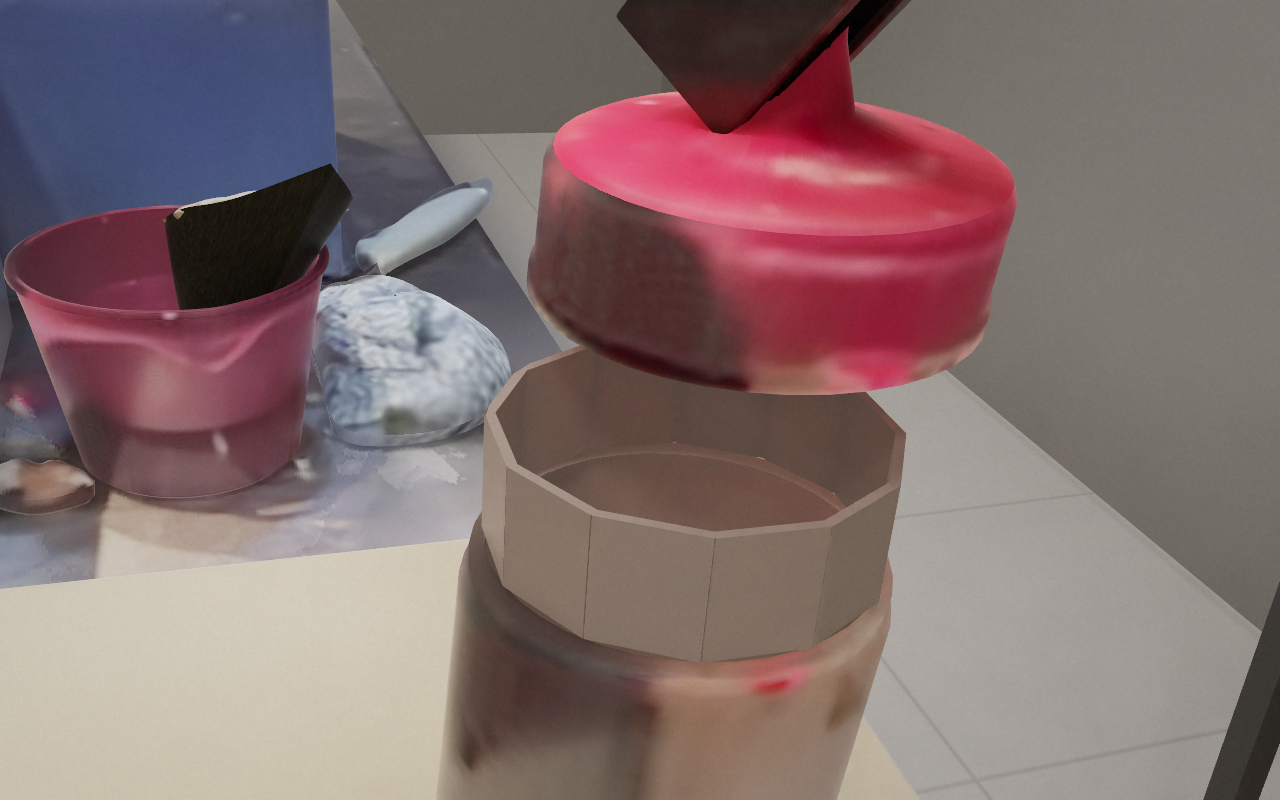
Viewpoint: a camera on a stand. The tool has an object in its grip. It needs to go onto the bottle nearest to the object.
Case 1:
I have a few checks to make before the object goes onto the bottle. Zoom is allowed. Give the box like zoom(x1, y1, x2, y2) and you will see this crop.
zoom(320, 40, 1080, 800)
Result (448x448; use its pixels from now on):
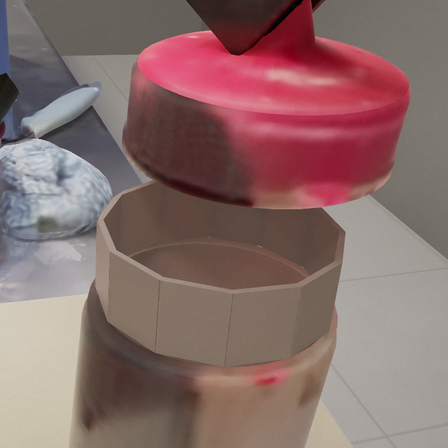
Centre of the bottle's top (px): (222, 225)
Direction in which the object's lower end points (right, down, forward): [-0.06, 0.88, 0.47]
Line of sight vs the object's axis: 67°
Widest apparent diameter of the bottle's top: 247 px
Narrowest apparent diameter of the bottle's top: 114 px
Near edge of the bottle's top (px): (213, 290)
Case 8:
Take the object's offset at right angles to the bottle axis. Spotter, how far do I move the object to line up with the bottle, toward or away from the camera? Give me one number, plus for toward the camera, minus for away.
+13.4 mm
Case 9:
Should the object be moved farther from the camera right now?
No
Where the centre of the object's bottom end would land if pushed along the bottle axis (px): (249, 201)
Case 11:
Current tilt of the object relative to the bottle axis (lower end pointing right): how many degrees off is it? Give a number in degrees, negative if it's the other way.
1
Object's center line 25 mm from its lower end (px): (268, 38)
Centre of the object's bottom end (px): (256, 146)
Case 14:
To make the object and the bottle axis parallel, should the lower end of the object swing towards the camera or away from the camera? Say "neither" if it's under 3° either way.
neither
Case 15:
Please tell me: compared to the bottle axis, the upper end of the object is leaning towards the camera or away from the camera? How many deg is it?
Towards, 1°
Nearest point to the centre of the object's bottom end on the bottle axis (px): (228, 166)
